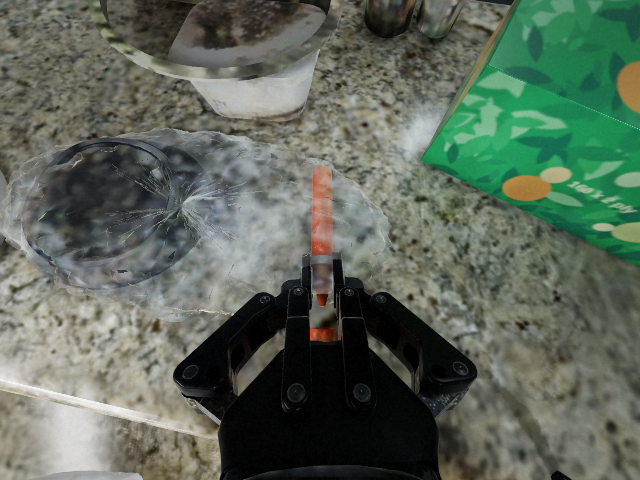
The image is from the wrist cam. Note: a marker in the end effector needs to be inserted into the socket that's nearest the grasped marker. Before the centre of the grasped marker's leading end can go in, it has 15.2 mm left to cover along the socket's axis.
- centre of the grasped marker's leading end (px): (322, 306)
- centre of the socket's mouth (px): (322, 328)
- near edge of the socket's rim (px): (322, 328)
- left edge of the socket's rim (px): (314, 328)
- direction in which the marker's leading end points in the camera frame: [0.00, 0.94, -0.34]
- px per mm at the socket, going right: 1.4
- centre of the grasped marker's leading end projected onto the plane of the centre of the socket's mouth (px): (322, 329)

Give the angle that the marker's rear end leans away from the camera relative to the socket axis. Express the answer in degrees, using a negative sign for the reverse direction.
5

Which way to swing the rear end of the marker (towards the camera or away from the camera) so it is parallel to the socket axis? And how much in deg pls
towards, 5°
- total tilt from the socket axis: 5°
